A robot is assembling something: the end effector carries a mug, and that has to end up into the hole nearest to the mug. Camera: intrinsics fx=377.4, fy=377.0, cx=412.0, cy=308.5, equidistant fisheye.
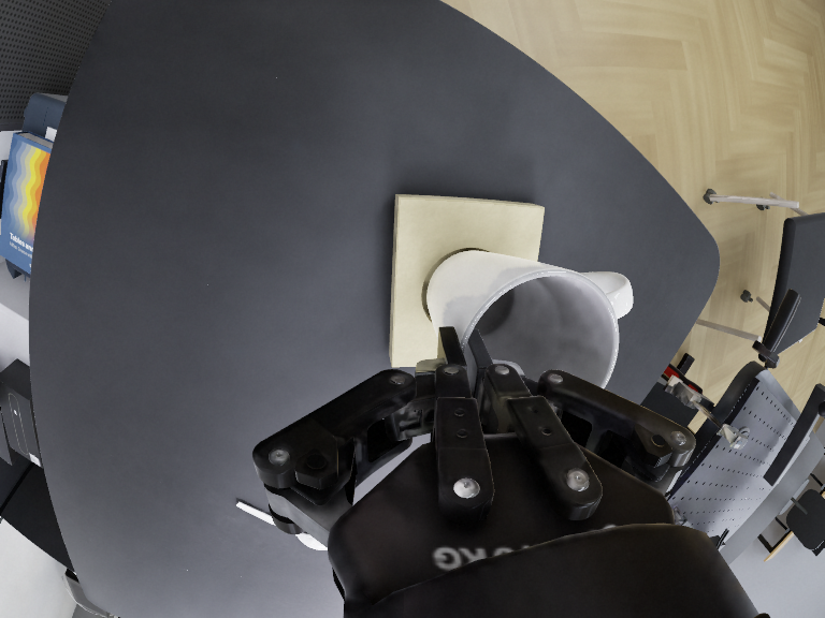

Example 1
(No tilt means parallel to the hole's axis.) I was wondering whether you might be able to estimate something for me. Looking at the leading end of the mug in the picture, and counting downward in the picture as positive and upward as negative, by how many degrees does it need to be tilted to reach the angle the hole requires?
-6.7°
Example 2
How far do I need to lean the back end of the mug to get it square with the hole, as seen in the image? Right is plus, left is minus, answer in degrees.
2.2°
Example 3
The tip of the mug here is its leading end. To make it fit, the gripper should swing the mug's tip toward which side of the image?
Left
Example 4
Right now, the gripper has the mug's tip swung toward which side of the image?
Right
